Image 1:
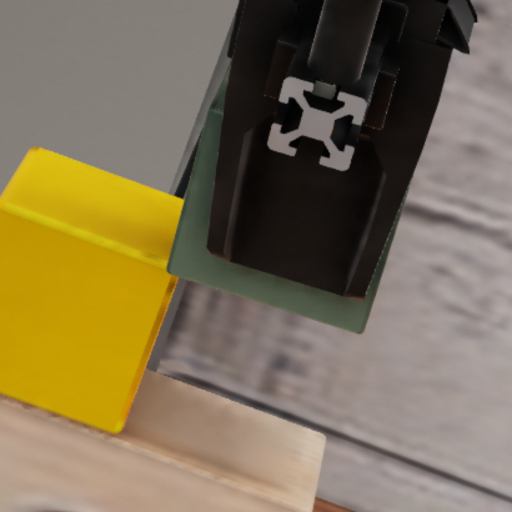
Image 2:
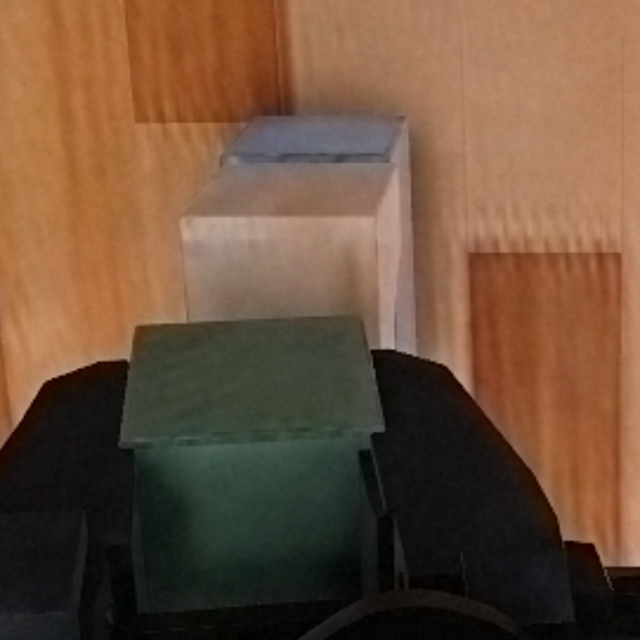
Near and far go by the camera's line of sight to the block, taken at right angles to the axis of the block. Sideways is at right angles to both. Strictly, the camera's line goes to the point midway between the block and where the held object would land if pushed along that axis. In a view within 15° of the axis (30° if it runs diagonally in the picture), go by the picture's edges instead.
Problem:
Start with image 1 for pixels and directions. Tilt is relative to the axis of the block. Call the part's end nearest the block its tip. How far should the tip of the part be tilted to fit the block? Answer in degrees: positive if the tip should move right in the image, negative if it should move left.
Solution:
-4°
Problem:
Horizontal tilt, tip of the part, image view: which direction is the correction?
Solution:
Left
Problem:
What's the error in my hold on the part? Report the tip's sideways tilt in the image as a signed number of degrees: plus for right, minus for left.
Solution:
4°
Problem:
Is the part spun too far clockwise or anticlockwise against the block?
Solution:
clockwise
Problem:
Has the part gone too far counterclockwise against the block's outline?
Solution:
No
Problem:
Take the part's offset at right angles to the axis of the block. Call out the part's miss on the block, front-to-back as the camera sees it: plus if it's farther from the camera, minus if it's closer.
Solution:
-2.5 mm
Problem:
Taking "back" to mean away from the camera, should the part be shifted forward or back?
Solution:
back
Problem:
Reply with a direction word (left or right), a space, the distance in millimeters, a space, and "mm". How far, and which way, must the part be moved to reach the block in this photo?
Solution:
right 2.0 mm
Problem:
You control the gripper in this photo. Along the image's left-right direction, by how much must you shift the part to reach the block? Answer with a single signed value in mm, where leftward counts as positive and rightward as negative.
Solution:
-2.0 mm
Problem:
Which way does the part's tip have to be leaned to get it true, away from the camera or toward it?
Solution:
Toward
